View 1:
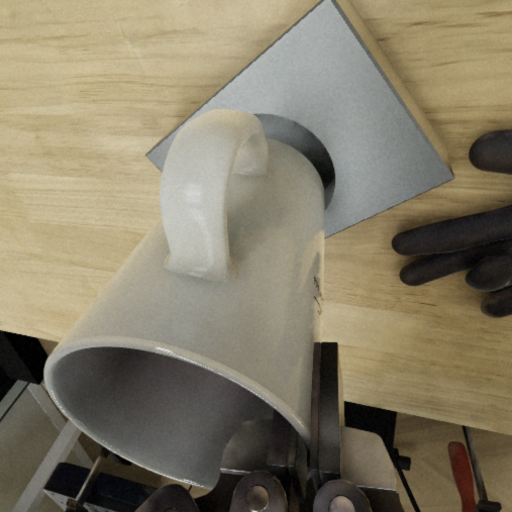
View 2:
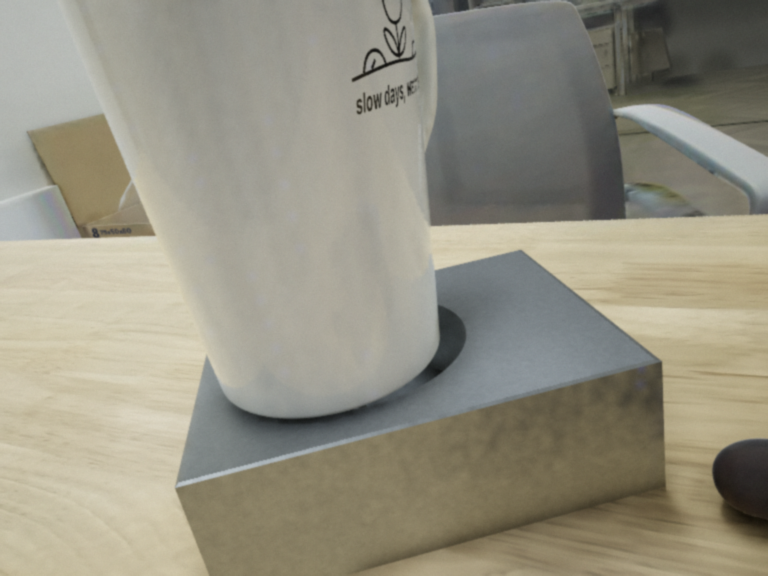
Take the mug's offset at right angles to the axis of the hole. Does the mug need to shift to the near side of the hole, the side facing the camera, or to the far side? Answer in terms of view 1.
near
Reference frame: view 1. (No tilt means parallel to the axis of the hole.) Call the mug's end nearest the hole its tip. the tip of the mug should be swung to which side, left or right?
right
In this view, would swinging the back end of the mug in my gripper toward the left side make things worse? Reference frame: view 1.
No
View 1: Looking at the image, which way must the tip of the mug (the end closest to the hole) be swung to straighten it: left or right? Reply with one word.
right
